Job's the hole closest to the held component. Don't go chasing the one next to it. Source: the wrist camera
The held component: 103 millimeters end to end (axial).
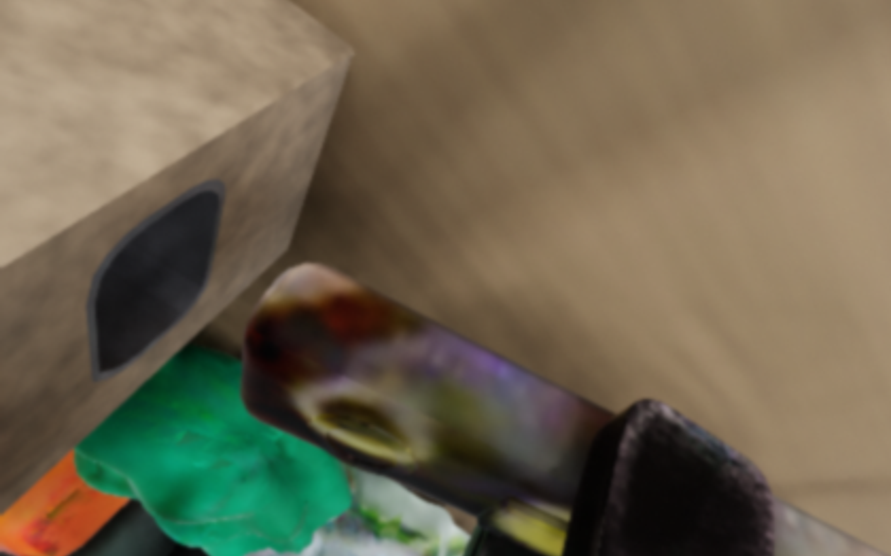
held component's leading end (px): (258,330)
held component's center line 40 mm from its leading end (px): (537,463)
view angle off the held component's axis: 78.3°
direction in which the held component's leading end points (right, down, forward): [-0.86, -0.46, -0.20]
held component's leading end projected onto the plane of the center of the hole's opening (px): (132,253)
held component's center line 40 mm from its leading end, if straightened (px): (521,491)
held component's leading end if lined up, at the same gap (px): (266,350)
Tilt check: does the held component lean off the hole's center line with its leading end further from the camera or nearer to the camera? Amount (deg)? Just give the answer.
further, 1.1°
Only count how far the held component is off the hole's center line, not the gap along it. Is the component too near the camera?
Yes
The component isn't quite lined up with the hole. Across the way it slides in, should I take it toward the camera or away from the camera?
away
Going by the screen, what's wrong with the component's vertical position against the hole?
It's high
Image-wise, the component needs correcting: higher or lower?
Lower
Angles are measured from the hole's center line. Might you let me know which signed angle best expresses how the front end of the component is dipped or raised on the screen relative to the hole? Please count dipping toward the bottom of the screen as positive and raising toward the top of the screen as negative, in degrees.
+6.2°
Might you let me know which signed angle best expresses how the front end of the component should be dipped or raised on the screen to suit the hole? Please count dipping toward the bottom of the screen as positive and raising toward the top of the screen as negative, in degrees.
-6.2°
